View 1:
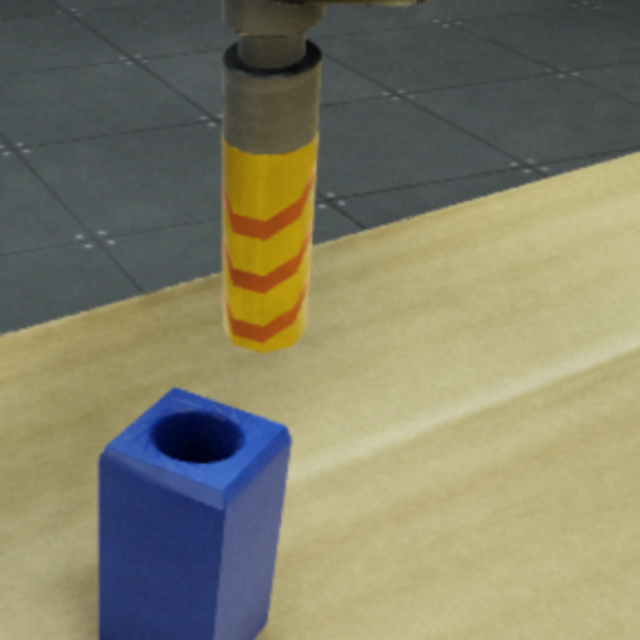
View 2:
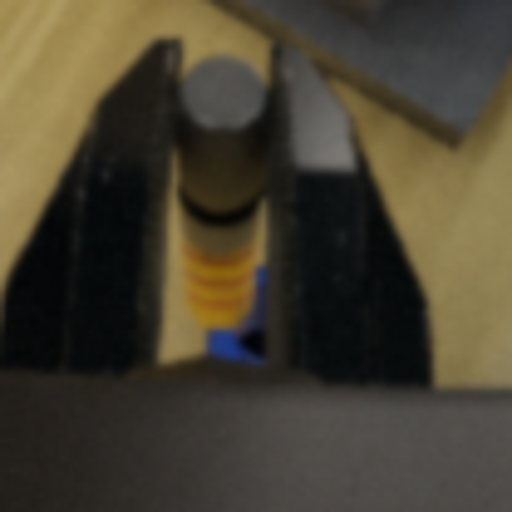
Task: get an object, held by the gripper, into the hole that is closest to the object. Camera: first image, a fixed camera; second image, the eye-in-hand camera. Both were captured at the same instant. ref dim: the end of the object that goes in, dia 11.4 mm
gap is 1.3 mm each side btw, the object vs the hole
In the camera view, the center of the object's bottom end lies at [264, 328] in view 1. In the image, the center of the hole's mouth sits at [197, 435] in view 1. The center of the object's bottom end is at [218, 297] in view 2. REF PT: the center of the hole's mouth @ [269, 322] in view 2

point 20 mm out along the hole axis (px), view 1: [204, 328]
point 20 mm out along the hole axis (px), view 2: [274, 299]
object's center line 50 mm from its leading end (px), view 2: [221, 156]
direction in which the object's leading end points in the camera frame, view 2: [-0.07, 0.49, 0.87]
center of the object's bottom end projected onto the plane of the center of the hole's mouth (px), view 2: [218, 323]
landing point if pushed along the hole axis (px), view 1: [251, 452]

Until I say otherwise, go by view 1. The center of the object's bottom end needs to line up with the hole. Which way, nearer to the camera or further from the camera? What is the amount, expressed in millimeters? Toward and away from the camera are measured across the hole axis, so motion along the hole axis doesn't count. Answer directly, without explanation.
further, 4 mm

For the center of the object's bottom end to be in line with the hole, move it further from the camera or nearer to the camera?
further

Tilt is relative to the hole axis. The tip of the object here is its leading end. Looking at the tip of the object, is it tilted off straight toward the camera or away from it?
Away

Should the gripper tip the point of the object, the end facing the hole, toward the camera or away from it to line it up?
Toward the camera
